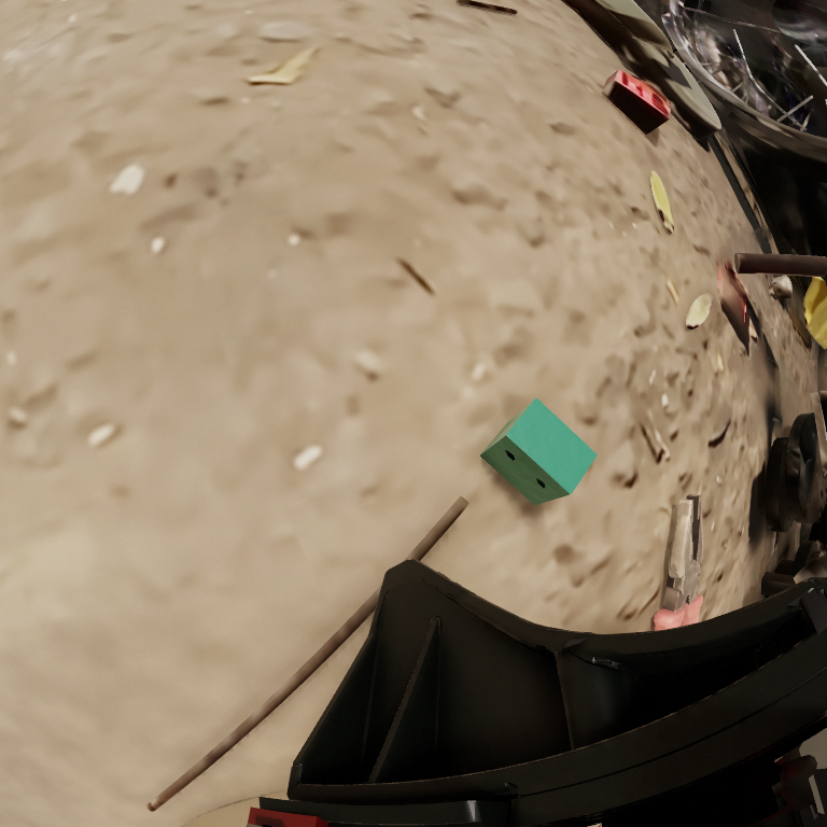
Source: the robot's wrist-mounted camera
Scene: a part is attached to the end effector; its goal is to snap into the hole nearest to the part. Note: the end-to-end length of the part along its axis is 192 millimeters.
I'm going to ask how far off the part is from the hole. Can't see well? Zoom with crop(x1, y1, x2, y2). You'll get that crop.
crop(360, 390, 530, 560)
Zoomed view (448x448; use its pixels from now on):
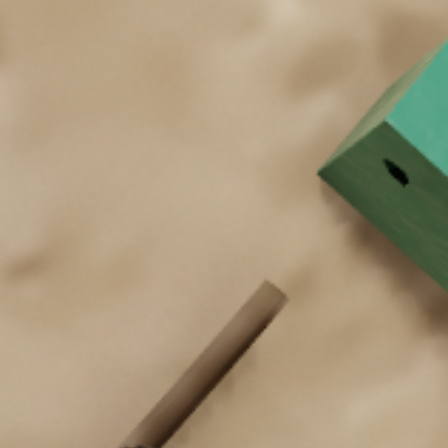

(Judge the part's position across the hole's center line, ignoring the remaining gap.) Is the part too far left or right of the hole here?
left

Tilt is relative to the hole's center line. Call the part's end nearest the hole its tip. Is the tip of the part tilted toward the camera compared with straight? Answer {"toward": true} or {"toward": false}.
{"toward": true}

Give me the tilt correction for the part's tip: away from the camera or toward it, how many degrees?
Away from the camera, 5°
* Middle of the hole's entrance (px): (395, 171)
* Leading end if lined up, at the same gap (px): (290, 300)
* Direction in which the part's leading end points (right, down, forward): [0.66, -0.70, 0.25]
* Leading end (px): (280, 291)
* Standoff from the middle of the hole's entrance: 23.6 mm
